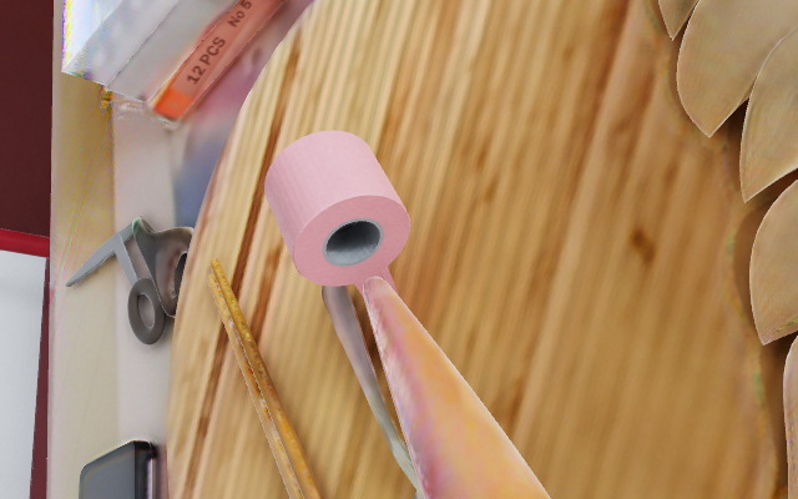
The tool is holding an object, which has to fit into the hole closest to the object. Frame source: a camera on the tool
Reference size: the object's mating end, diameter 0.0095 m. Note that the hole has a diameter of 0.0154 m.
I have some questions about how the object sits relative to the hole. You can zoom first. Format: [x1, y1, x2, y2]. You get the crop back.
[290, 140, 530, 380]
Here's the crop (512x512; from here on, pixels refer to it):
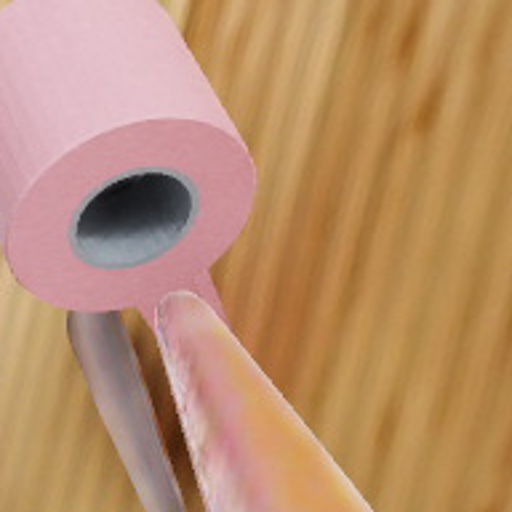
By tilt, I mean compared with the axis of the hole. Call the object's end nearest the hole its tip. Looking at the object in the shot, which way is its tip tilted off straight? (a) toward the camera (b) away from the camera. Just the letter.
b
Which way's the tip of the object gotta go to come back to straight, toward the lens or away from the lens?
Toward
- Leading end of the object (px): (172, 301)
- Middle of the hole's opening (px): (134, 219)
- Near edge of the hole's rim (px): (115, 181)
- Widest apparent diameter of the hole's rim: 122 px
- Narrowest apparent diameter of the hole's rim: 81 px
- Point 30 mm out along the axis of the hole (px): (222, 392)
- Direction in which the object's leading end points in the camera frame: [-0.35, -0.62, 0.70]
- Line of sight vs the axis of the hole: 48°
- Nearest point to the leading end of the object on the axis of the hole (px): (176, 302)
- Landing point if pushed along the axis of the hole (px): (130, 217)
